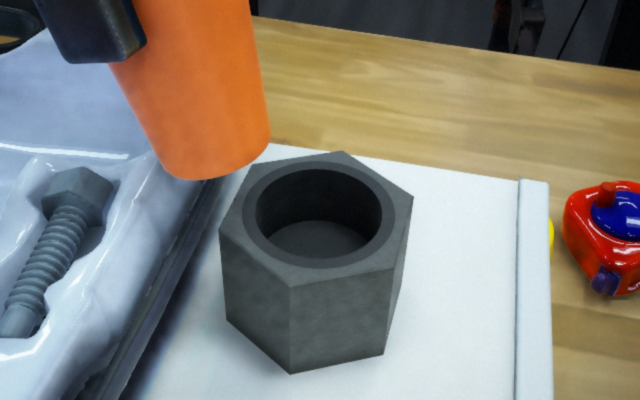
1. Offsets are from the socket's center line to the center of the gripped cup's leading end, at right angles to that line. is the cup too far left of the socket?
yes
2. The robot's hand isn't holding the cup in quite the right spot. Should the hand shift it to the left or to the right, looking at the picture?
It should shift it to the right.
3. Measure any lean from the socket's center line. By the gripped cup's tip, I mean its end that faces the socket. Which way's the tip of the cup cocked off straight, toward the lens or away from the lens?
Toward
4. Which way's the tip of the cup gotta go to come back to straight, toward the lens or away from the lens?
Away
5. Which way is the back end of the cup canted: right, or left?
It's canted left.
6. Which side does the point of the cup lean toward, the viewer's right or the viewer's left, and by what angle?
The viewer's right, 13.0°
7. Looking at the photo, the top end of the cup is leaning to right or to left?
left
